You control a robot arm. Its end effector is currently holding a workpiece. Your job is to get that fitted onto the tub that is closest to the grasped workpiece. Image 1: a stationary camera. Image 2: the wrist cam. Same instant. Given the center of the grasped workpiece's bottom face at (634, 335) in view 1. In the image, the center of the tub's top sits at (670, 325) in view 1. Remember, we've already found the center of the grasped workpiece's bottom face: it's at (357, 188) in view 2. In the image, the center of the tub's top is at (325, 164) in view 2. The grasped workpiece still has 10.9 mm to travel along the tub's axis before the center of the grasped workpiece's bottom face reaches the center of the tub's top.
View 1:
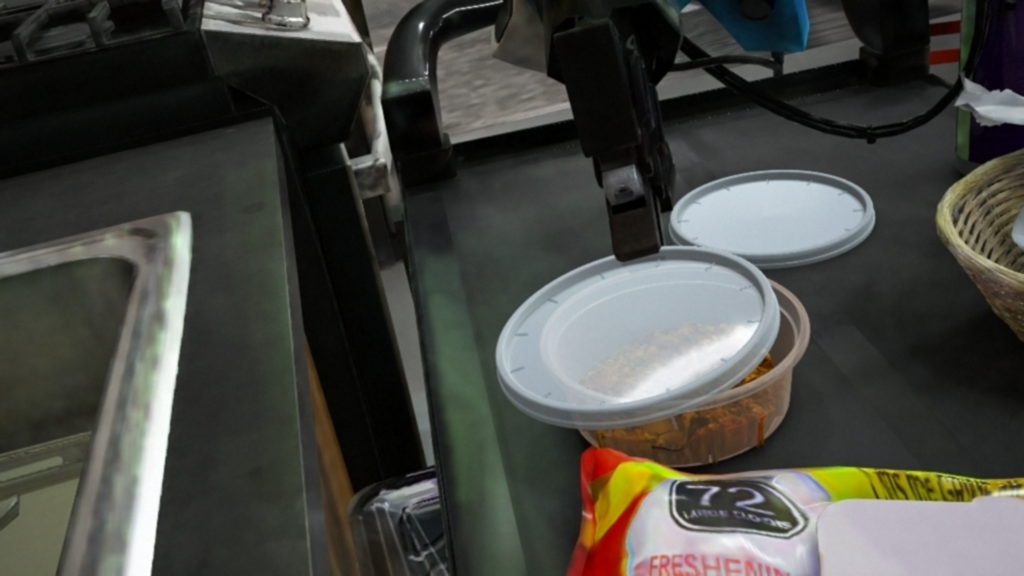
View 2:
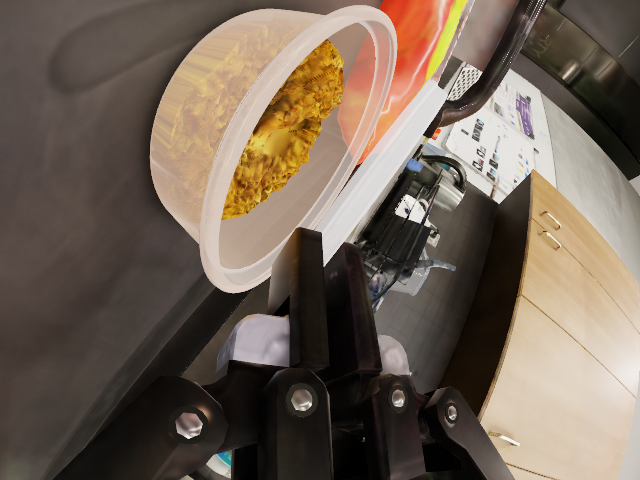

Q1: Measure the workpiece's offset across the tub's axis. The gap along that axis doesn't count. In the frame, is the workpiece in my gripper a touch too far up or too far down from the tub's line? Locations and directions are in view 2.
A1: down
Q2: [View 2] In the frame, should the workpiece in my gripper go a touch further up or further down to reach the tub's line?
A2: up
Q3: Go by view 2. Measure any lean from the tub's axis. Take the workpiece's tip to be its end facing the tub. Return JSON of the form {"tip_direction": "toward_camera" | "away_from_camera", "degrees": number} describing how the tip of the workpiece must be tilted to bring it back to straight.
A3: {"tip_direction": "away_from_camera", "degrees": 6}
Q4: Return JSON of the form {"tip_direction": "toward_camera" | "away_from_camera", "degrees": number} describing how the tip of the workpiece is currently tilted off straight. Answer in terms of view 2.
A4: {"tip_direction": "toward_camera", "degrees": 6}
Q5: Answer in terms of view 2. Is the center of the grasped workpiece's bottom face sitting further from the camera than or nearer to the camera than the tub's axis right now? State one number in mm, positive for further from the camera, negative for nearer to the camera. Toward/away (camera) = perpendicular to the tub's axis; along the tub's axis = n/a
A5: 27
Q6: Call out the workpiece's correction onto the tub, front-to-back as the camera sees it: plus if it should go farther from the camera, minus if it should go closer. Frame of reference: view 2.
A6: -27 mm
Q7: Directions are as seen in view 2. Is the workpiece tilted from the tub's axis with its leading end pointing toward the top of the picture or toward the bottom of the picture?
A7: up
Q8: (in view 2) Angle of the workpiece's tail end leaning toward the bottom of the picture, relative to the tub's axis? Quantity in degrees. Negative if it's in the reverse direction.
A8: 5
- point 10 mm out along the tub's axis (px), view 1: (668, 306)
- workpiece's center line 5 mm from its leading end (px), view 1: (631, 325)
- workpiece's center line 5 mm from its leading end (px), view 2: (365, 194)
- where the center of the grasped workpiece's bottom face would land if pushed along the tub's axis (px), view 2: (337, 176)
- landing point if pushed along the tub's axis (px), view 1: (637, 357)
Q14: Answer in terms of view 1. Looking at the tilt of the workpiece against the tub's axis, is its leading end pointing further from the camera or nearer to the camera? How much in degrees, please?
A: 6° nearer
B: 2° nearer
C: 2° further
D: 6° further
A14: C
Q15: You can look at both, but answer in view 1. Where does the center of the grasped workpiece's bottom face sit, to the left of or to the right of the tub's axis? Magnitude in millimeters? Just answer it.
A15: 16 mm left
